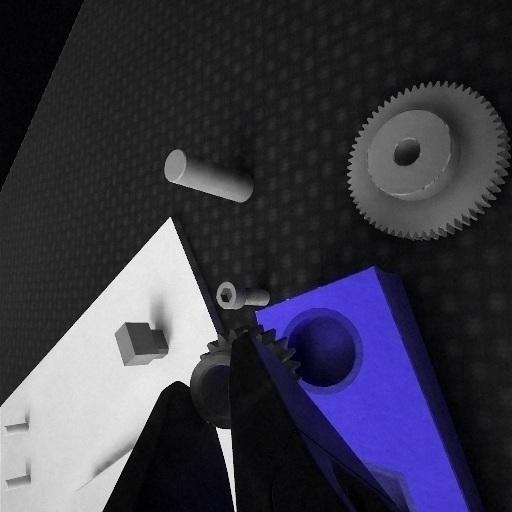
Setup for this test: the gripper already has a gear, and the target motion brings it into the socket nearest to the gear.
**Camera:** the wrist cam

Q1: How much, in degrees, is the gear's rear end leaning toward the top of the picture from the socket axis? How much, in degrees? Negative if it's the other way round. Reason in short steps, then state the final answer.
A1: Leading end at [257, 370]
20 mm back along its center line: [223, 390]
If it were straight, that would be at [217, 379]
The difference has a component of 12.0 px toward the bottom of the picture
At about 5.04 px/mm, that's 12.0 / 5.04 = 2.4 mm
Its rear end leans asin(2.4 / 20) = 7° that way, so its leading end points toward the top of the picture
Final answer: -7
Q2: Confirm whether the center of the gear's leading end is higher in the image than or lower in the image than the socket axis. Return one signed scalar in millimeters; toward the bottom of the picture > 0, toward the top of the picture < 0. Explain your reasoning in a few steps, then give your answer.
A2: Leading end at [257, 370], socket at [320, 350]
Gap along the axis ≈ 57.1 mm
Pushed straight in, it lands at [321, 355]
Its miss has a component of 4.4 px toward the bottom of the picture
Scale that way ≈ 2.87 px/mm
Offset = 4.4 / 2.87 = 1.5 mm
Final answer: +1.5
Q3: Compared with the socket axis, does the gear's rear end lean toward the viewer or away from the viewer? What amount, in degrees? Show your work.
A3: Leading end at [257, 370]
20 mm back along its center line: [223, 390]
If it were straight, that would be at [217, 379]
The difference has a component of 3.4 px toward the viewer
At about 4.31 px/mm, that's 3.4 / 4.31 = 0.8 mm
Its rear end leans asin(0.8 / 20) = 2° that way, so its leading end points away from the viewer
Final answer: 2° toward
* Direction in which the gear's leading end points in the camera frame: [0.34, 0.03, 0.94]
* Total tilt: 7°
